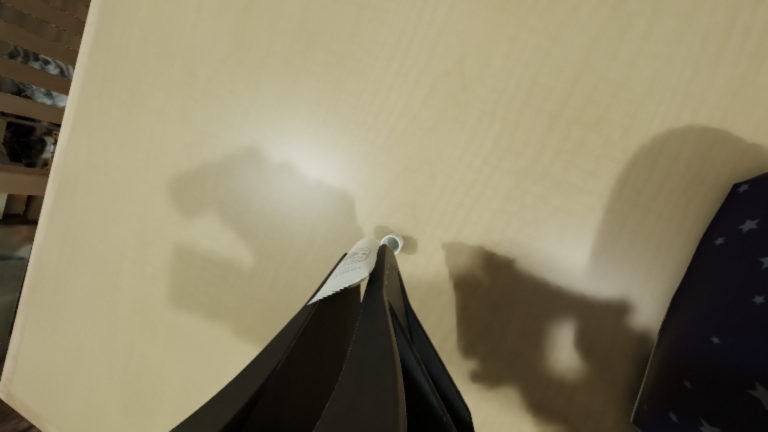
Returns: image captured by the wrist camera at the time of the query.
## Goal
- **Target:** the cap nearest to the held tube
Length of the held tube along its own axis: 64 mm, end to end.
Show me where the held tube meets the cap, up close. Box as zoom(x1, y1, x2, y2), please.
zoom(320, 170, 420, 270)
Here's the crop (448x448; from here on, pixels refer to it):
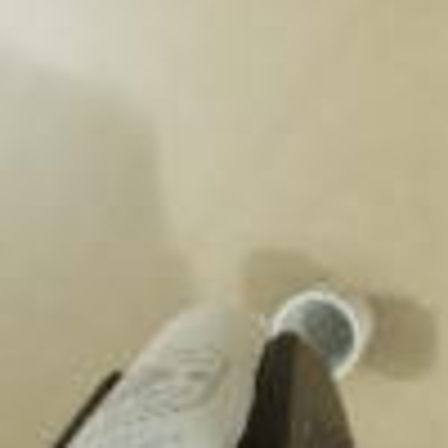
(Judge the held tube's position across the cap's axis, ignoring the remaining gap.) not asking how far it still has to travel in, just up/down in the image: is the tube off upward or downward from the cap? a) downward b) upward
b
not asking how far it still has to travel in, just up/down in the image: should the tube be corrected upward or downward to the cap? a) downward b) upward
a
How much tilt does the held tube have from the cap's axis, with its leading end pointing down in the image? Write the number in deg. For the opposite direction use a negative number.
-6
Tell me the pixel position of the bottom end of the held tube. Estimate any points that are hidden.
(250, 336)
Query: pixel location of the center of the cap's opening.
(315, 337)
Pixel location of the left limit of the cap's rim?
(277, 336)
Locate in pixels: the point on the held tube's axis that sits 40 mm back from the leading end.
(160, 439)
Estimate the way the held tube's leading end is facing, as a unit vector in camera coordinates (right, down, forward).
[0.19, -0.14, 0.97]
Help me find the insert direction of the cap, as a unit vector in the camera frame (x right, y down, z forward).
[0.21, -0.04, 0.98]
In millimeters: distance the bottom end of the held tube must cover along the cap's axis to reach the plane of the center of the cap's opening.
Can't tell exactly from nearly end-on: probably 43 to 63 mm. A side view would help.
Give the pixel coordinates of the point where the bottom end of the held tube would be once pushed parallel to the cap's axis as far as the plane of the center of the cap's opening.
(316, 295)
